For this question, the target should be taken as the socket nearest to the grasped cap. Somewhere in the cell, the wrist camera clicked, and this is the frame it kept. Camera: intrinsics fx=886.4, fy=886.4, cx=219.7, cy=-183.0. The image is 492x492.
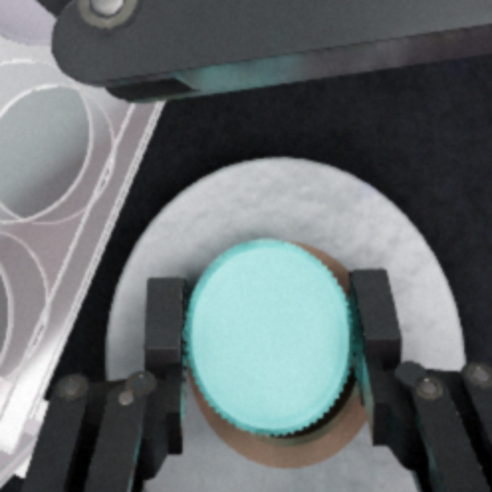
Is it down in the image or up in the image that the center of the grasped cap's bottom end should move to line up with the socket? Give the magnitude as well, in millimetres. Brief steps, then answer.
Leading end at [267, 329], socket at [284, 349]
Gap along the axis ≈ 8.9 mm
Pushed straight in, it lands at [266, 325]
Its miss has a component of 23.6 px up in the image
Scale that way ≈ 5.32 px/mm
Offset = 23.6 / 5.32 = 4.4 mm
=> down, 4.4 mm
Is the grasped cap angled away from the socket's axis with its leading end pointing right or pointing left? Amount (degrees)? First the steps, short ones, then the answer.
Leading end at [267, 329]
10 mm back along its center line: [269, 333]
If it were straight, that would be at [268, 334]
The difference has a component of 0.5 px right
At about 5.04 px/mm, that's 0.5 / 5.04 = 0.1 mm
Its back end leans asin(0.1 / 10) = 1° that way, so its leading end points left
=> left, 1°
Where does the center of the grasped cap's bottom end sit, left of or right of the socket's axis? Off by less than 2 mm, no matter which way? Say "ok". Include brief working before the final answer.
Leading end at [267, 329], socket at [284, 349]
Gap along the axis ≈ 8.9 mm
Pushed straight in, it lands at [266, 325]
Its miss has a component of 17.1 px left
Scale that way ≈ 4.61 px/mm
Offset = 17.1 / 4.61 = 3.7 mm
=> left
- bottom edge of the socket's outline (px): [286, 446]
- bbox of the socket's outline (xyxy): [204, 259, 365, 446]
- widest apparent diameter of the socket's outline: 187 px
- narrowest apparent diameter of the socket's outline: 161 px
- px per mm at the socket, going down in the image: 5.4
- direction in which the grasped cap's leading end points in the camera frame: [0.01, 0.45, 0.89]
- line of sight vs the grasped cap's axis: 4°
